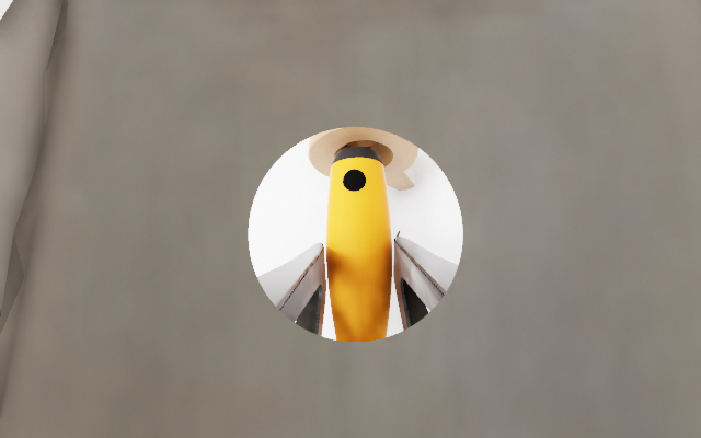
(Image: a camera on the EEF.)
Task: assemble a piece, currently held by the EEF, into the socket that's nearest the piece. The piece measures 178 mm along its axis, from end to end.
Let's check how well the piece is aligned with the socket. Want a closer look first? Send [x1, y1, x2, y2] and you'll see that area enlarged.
[140, 70, 430, 360]
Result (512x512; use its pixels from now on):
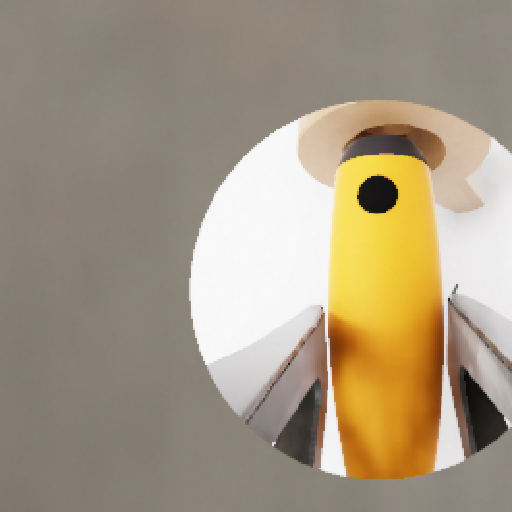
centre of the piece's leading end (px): [382, 149]
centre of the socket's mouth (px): [393, 156]
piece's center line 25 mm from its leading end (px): [384, 249]
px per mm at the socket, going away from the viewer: 2.0
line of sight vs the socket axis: 59°
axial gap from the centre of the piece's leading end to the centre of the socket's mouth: 4.0 mm
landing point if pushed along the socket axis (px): [381, 135]

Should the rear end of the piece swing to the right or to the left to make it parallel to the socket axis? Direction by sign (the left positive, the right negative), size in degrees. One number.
0

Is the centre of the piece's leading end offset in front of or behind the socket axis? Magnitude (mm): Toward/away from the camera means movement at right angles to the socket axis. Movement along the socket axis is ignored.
10.0 mm in front

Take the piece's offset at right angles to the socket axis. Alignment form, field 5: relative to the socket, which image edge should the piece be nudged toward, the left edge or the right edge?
Right edge

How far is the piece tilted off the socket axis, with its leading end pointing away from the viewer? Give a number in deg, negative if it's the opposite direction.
-6

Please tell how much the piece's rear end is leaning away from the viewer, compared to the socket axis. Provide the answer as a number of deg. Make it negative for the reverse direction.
+6
